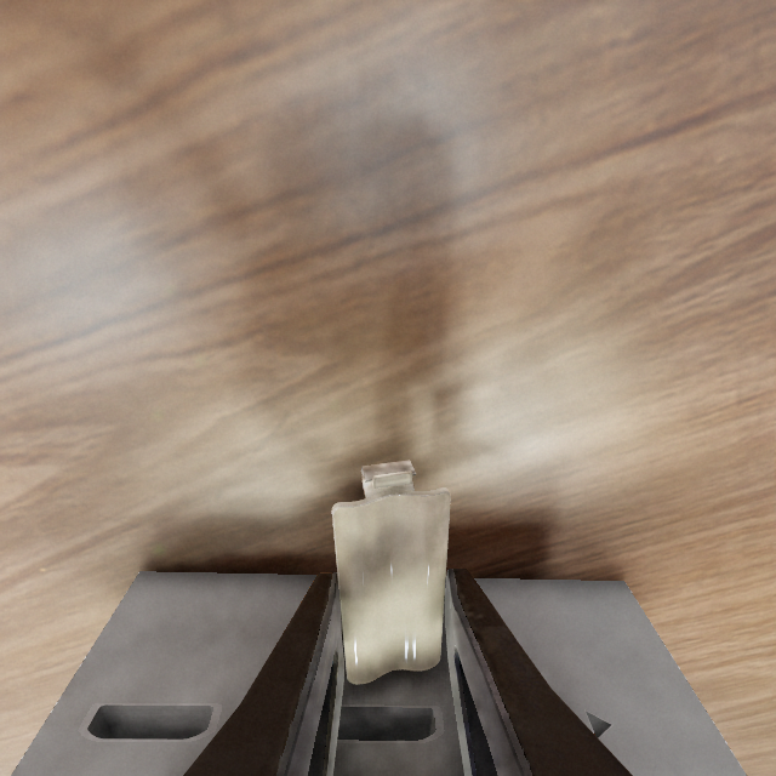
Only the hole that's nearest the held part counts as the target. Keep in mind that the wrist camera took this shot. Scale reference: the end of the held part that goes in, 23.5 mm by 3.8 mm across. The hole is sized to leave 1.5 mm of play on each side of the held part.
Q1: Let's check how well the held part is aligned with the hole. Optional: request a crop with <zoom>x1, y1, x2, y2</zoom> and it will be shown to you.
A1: <zoom>130, 296, 610, 776</zoom>
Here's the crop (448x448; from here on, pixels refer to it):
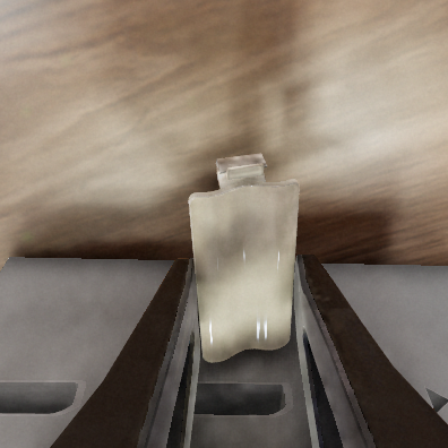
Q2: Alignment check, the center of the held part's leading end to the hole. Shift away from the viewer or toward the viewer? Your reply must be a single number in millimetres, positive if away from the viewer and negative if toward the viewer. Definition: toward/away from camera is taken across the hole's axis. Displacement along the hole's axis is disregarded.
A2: -10
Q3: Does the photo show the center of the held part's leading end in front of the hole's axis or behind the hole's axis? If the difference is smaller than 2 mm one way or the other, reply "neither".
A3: behind
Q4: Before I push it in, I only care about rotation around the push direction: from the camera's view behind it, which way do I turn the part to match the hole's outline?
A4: Clockwise
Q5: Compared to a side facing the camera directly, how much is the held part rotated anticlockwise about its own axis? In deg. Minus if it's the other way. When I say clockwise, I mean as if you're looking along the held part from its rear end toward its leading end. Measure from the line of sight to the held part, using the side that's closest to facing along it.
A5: +12
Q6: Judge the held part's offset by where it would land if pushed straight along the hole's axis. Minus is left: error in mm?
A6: 3 mm
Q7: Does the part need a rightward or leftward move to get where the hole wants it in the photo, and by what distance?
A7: Leftward, 3 mm
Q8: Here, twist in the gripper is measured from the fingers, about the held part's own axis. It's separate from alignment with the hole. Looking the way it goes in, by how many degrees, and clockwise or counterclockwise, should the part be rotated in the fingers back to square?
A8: It should be rotated 10° clockwise back to square.
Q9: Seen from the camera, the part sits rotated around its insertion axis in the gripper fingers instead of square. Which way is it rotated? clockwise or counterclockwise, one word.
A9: counterclockwise
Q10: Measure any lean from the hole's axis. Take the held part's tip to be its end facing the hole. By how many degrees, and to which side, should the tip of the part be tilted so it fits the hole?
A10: 4° to the left
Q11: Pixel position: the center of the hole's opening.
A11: (232, 398)
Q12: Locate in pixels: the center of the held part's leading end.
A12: (246, 352)
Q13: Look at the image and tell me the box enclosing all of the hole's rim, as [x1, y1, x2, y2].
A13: [178, 383, 285, 414]
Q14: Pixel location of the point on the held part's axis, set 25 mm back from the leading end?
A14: (246, 289)
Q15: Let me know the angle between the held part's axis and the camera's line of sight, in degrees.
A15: 31
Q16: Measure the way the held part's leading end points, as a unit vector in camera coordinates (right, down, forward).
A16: [0.01, 0.90, 0.43]
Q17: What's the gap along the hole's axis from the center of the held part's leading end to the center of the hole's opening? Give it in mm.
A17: 3 mm
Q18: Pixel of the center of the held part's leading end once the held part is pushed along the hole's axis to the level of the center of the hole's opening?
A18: (246, 358)
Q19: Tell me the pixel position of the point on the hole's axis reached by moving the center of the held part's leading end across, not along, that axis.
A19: (232, 392)
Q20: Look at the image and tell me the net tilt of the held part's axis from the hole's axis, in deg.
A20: 4
